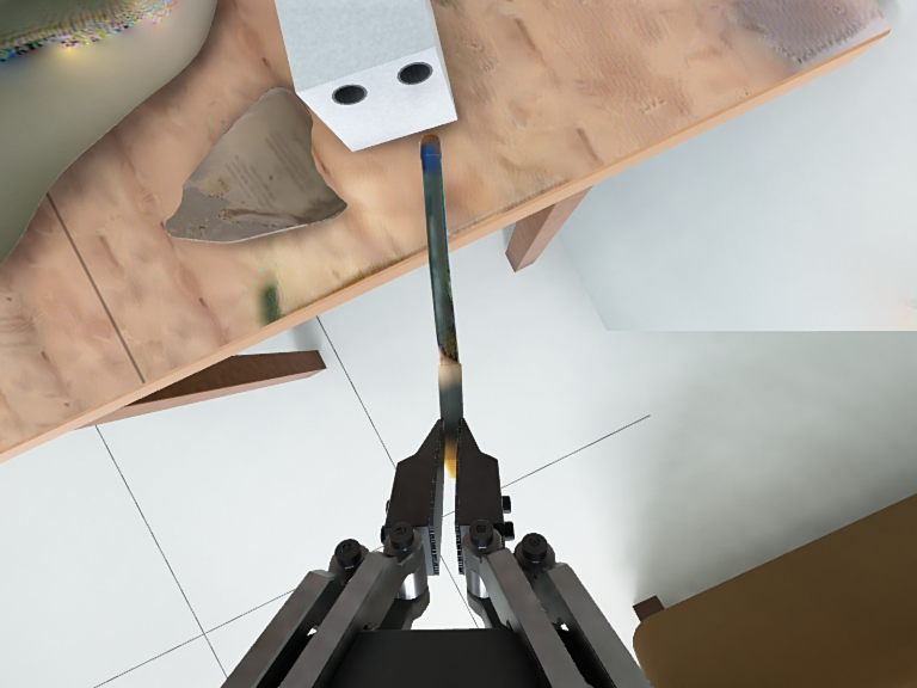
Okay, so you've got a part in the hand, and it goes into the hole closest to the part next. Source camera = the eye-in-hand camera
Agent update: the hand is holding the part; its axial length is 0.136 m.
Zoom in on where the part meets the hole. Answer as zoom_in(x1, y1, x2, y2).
zoom_in(290, 0, 510, 220)
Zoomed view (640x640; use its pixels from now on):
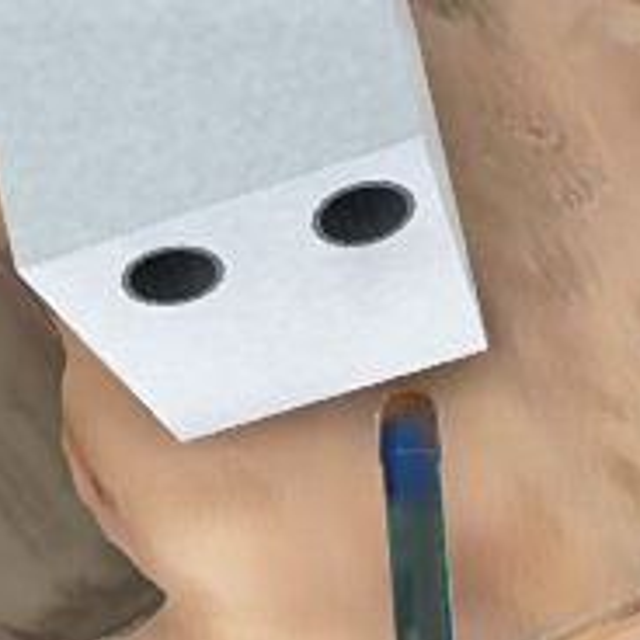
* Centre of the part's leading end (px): [406, 397]
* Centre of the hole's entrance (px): [363, 215]
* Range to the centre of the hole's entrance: 20.3 cm
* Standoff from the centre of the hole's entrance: 21.4 mm
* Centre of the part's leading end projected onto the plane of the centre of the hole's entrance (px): [371, 244]
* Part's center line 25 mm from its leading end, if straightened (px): [447, 575]
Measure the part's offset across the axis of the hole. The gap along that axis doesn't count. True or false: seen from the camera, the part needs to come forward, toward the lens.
True
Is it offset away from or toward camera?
Away
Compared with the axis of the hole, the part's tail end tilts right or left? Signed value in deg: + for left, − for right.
9
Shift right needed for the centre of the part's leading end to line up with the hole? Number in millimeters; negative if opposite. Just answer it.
-0.1
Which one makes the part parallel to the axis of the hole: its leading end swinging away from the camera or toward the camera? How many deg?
Toward, 2°
